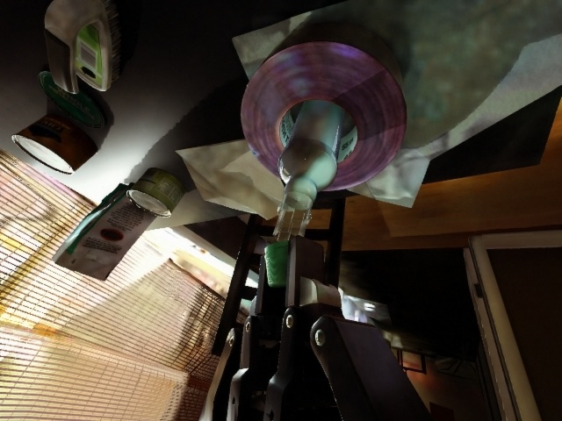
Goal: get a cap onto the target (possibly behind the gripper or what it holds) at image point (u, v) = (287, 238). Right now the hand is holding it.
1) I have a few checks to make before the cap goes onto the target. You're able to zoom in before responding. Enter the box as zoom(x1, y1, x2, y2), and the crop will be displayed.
zoom(250, 200, 350, 300)
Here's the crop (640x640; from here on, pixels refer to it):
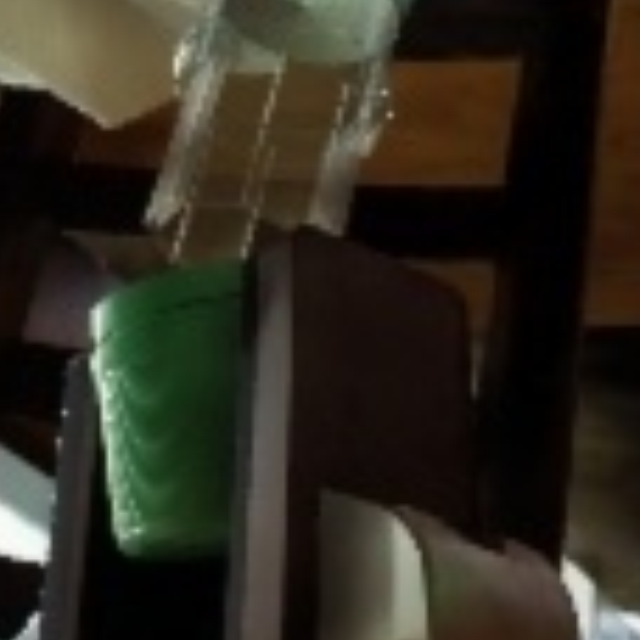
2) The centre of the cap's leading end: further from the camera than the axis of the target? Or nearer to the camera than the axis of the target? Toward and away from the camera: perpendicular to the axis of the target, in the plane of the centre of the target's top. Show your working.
Leading end at (216, 300), target at (238, 249)
Gap along the axis ≈ 7.8 mm
Pushed straight on, it lands at (236, 231)
Its miss has a component of 16.5 px nearer to the camera
Scale that way ≈ 4.31 px/mm
Offset = 16.5 / 4.31 = 3.8 mm
=> Nearer
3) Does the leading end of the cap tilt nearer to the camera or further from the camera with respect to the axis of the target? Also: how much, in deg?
Nearer, 6°
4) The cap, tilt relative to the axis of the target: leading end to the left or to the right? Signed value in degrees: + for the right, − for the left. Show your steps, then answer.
Leading end at (216, 300)
10 mm back along its center line: (232, 400)
If it were straight, that would be at (190, 393)
The difference has a component of 42.5 px to the right
At about 10.49 px/mm, that's 42.5 / 10.49 = 4.1 mm
Its rear end leans asin(4.1 / 10) = 24° that way, so its leading end points to the left
=> -24
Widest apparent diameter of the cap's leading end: 250 px
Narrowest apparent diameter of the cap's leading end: 73 px
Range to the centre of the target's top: 14.1 cm
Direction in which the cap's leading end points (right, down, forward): [-0.14, -0.88, 0.45]
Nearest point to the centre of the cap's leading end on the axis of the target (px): (219, 316)
